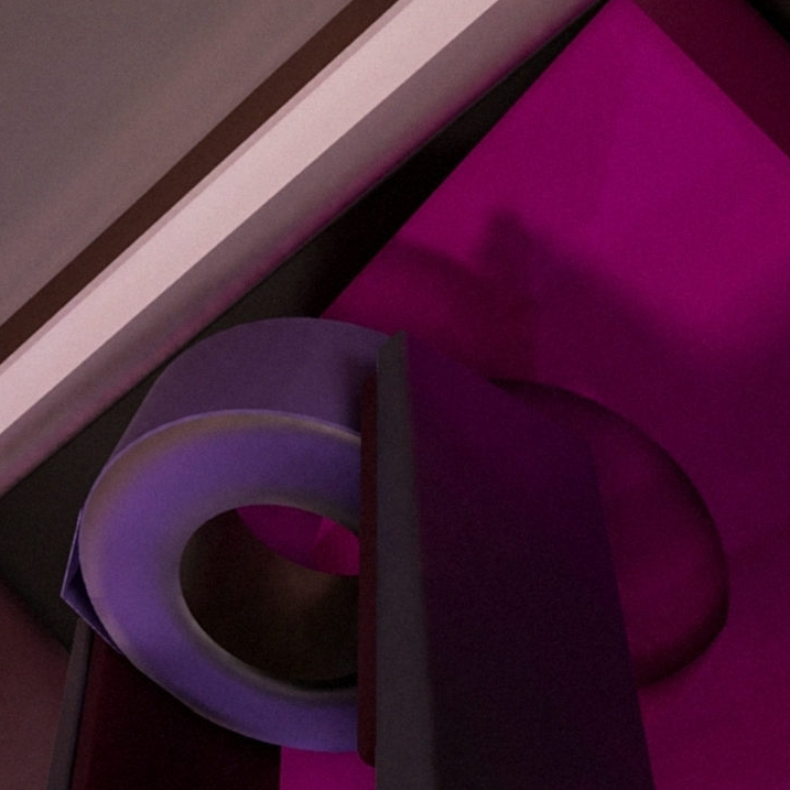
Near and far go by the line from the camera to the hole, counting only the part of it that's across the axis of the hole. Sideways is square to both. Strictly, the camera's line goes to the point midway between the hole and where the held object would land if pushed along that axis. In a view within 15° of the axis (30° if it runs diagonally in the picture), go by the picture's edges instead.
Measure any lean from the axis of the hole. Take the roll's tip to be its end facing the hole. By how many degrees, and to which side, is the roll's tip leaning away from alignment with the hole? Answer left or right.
13 degrees, left
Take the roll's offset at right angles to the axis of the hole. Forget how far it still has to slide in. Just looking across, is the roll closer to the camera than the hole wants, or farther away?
closer
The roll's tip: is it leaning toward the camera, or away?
toward
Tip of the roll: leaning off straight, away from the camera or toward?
Toward
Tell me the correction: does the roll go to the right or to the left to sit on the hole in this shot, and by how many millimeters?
To the right, 22.1 millimeters
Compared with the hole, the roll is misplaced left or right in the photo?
Left
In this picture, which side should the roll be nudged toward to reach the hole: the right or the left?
It should be nudged toward the right.
